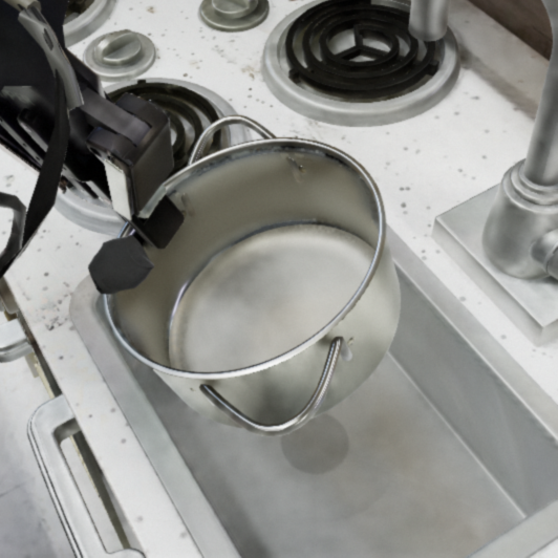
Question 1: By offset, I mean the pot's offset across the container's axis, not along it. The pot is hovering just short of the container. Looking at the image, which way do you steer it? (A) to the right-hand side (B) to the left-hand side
A
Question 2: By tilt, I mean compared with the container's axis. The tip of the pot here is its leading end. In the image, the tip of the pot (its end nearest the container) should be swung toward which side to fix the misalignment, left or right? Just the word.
left
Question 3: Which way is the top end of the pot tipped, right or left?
It's tipped left.
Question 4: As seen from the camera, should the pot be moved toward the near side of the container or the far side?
near
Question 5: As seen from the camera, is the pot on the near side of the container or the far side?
far
